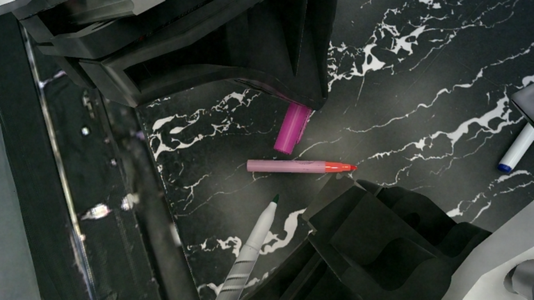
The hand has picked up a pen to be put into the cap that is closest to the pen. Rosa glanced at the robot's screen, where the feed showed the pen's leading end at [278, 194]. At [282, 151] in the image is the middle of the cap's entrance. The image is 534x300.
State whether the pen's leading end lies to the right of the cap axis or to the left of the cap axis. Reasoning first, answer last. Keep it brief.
Leading end at [278, 194], cap at [282, 151]
Gap along the axis ≈ 24.5 mm
Pushed straight in, it lands at [292, 156]
Its miss has a component of 11.8 px to the right
Scale that way ≈ 1.67 px/mm
Offset = 11.8 / 1.67 = 7.1 mm
So: right
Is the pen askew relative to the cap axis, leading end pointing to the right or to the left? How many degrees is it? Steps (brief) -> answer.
Leading end at [278, 194]
50 mm back along its center line: [239, 273]
If it were straight, that would be at [248, 273]
The difference has a component of 8.5 px to the left
At about 1.8 px/mm, that's 8.5 / 1.8 = 4.7 mm
Its tail end leans asin(4.7 / 50) = 5° that way, so its leading end points to the right
So: right, 5°
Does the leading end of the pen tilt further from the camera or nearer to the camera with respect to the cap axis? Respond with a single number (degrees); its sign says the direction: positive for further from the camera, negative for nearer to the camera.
27
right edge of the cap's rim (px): [289, 154]
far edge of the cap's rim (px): [282, 152]
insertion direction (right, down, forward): [0.36, -0.93, 0.07]
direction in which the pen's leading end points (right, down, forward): [0.43, -0.75, 0.50]
